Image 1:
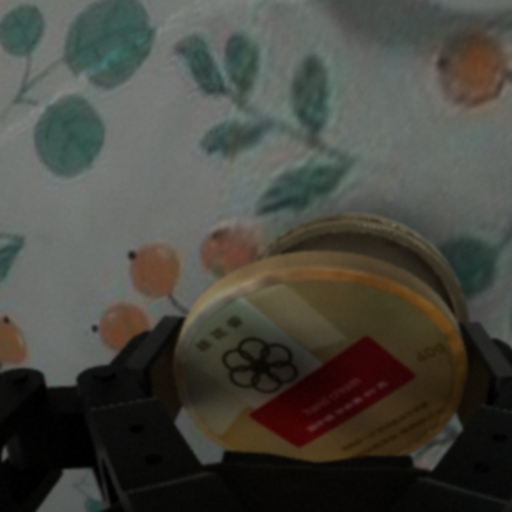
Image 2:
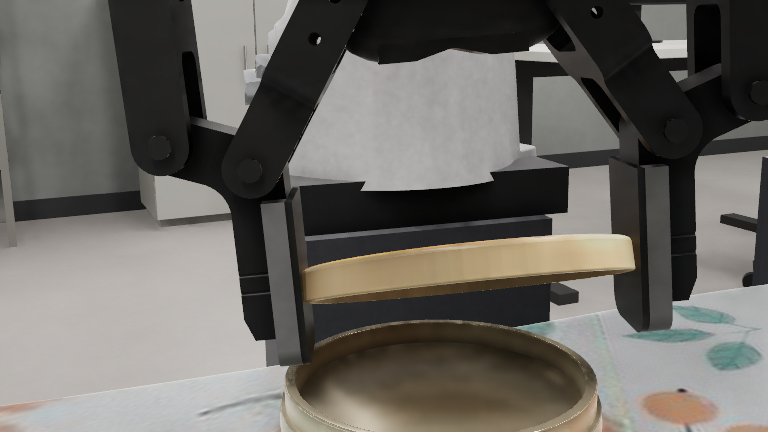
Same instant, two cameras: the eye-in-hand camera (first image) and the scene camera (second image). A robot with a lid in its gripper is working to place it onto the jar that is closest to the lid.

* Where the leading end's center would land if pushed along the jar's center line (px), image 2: [466, 369]
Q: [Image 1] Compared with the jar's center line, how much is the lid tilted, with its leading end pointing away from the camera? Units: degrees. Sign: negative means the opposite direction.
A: -19
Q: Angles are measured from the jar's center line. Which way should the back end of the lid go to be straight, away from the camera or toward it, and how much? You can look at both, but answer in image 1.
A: Toward the camera, 19 degrees.
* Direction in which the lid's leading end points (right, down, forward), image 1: [0.05, -0.46, 0.89]
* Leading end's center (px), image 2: [466, 287]
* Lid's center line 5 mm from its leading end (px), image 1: [320, 386]
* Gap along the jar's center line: 0.0198 m
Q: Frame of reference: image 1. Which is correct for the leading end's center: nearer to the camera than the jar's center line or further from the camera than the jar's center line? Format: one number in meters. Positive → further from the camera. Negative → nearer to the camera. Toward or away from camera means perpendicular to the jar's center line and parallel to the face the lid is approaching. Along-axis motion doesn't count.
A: 0.0013
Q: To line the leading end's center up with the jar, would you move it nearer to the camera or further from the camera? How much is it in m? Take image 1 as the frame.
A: 0.0013 m nearer
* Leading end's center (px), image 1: [320, 372]
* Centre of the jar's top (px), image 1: [348, 344]
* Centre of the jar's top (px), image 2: [439, 370]
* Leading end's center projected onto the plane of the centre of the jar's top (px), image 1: [326, 345]
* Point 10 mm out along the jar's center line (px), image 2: [439, 329]
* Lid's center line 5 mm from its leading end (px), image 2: [464, 266]
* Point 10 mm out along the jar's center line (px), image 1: [346, 357]
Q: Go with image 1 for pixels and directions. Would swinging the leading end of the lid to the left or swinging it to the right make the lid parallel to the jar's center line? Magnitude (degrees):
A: 6 degrees right
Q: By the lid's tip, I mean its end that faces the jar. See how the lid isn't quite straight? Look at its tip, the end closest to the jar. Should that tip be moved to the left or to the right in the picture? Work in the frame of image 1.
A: Right
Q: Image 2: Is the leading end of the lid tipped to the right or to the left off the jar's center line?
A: Right
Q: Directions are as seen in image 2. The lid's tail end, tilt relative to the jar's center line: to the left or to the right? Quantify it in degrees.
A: 6 degrees left
